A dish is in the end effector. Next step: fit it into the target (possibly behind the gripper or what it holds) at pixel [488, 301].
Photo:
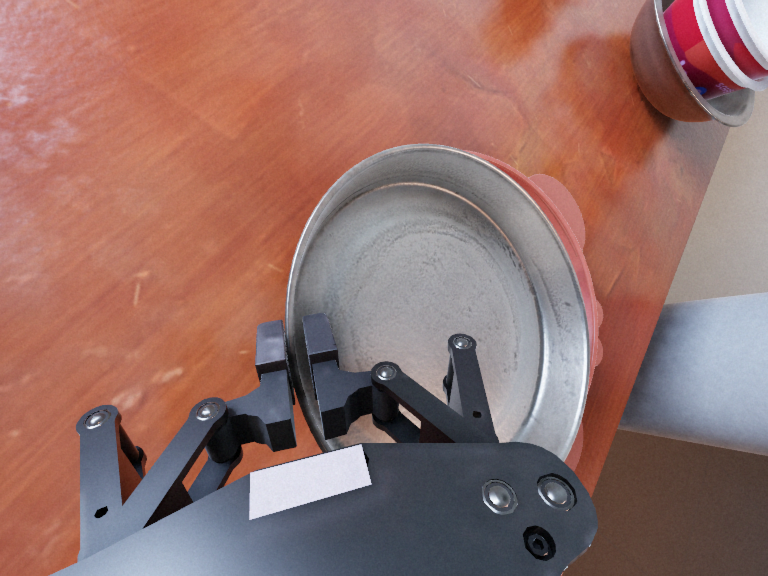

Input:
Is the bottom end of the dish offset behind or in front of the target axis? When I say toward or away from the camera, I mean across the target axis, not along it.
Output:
in front
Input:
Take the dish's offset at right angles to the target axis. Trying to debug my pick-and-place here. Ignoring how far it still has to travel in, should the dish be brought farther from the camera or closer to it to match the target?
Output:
Farther
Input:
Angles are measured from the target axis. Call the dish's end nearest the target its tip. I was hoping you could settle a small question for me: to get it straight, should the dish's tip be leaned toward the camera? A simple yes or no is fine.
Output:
No
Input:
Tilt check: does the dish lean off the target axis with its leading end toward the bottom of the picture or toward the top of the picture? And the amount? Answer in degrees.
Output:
down, 1°
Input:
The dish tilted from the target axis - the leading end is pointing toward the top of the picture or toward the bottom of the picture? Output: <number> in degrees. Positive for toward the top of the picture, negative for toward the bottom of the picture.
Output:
-1
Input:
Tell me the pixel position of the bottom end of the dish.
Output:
[439, 325]
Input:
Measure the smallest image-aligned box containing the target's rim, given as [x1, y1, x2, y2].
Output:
[341, 155, 592, 468]
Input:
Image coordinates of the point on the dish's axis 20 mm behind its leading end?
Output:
[472, 320]
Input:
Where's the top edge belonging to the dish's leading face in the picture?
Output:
[413, 182]
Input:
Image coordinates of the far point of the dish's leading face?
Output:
[537, 308]
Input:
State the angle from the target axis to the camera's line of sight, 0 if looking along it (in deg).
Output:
42°
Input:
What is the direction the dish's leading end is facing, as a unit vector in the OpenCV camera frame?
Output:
[-0.48, 0.18, 0.86]
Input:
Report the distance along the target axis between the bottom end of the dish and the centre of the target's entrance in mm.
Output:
6.6 mm
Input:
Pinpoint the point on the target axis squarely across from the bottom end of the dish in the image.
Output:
[497, 299]
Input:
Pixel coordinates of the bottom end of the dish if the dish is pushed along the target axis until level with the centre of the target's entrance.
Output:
[431, 326]
